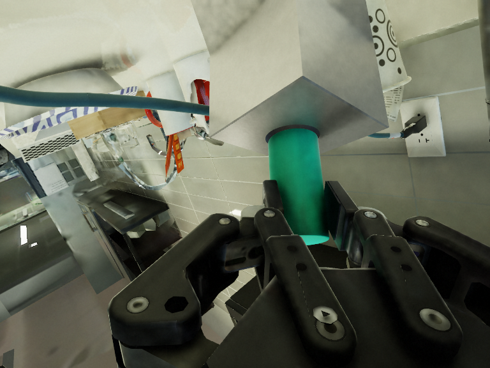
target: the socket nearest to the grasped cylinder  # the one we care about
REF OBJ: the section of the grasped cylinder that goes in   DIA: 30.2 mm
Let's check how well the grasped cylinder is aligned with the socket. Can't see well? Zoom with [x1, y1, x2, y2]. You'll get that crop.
[210, 60, 390, 240]
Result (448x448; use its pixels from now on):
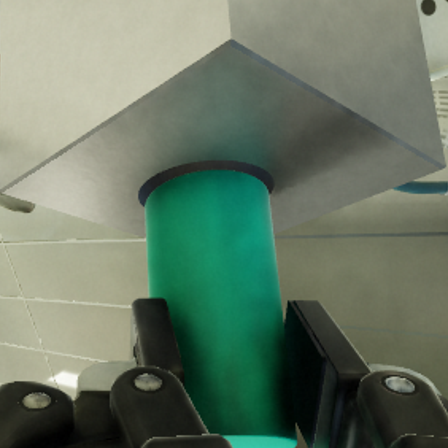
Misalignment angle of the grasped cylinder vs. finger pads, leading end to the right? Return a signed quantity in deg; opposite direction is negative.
-2
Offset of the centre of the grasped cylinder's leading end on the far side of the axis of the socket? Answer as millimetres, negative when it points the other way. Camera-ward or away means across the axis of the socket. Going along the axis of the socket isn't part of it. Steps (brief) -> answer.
Leading end at (205,201), socket at (205,192)
Gap along the axis ≈ 1.3 mm
Pushed straight in, it lands at (205,196)
Its miss has a component of 4.0 px further from the camera
Scale that way ≈ 1.76 px/mm
Offset = 4.0 / 1.76 = 2.3 mm
Answer: 2.3
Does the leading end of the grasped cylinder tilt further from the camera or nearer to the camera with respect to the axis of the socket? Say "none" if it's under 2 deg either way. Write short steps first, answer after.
If it were straight, the grasped cylinder would be seen about 65° from end-on
It's seen about 61° from end-on
Its rear end leans 65 - 61 = 4° nearer to the camera, so its leading end points further from the camera
Answer: Further
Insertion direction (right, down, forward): [-0.02, -0.96, 0.29]
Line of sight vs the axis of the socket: 65 deg
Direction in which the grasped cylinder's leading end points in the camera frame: [-0.02, -0.93, 0.37]
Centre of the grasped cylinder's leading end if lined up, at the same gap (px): (205,197)
